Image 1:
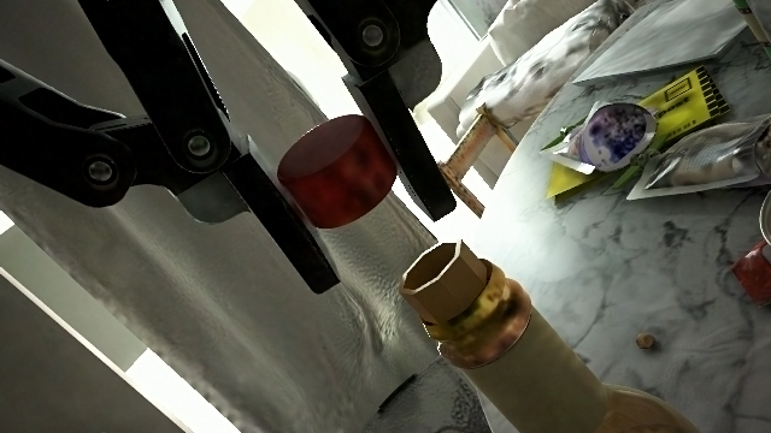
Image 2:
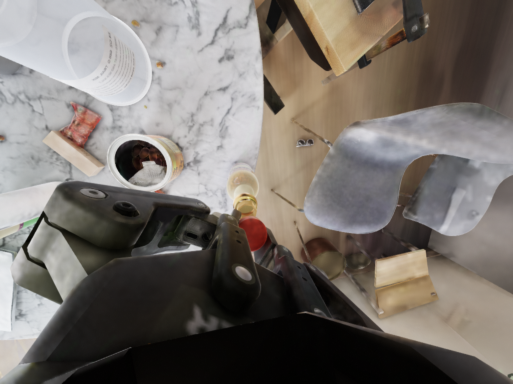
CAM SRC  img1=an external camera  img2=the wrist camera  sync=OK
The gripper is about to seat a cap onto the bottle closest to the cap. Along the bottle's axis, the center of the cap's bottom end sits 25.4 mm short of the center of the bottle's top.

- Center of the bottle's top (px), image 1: (429, 265)
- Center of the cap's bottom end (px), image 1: (351, 192)
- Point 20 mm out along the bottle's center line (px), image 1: (375, 204)
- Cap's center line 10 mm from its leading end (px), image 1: (329, 159)
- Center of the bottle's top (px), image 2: (246, 213)
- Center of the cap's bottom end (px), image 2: (249, 230)
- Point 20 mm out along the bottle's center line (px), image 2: (248, 223)
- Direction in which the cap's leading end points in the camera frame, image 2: [-0.17, 0.00, 0.99]
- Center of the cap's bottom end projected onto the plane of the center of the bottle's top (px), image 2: (247, 216)
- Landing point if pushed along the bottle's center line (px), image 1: (420, 268)
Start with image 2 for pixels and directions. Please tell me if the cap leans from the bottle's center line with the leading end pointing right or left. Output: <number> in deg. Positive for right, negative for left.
-5
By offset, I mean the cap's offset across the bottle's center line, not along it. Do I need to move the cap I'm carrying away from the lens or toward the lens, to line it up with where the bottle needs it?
I need to move it toward the lens.
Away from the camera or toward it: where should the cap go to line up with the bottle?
Toward it
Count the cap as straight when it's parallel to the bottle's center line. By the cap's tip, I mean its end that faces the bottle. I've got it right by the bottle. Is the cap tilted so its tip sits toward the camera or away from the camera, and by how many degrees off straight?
Tip away from the camera, 18°
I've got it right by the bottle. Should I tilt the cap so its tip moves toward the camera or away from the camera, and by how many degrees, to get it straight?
Tip toward the camera, 18°
